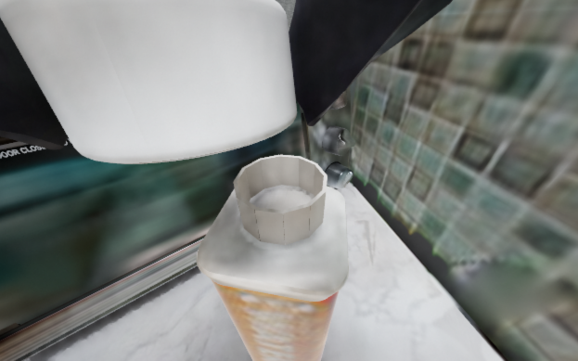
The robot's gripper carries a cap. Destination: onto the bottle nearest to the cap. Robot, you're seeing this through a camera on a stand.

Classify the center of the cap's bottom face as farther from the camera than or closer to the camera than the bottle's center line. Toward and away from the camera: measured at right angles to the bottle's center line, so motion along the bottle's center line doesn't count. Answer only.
Closer

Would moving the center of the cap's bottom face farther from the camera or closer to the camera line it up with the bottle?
Farther

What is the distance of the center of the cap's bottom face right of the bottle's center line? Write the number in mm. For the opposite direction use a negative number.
-19.0

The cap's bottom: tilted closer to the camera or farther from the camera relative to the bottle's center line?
Closer

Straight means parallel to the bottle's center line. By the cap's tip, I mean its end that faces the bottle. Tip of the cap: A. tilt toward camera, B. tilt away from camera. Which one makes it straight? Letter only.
B

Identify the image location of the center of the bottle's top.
x=281, y=178

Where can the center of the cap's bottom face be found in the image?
x=204, y=126

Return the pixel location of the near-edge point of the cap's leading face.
x=182, y=163

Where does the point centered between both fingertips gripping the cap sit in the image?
x=200, y=96

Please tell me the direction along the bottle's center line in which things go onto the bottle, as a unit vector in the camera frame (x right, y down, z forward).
[0.01, 0.80, 0.60]

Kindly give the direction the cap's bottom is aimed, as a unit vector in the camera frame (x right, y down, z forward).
[0.07, 0.88, 0.47]

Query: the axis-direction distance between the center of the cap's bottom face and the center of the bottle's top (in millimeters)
30.8 mm

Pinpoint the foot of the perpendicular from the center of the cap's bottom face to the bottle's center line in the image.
x=275, y=98

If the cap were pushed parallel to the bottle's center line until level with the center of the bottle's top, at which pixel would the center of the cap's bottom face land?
x=231, y=219
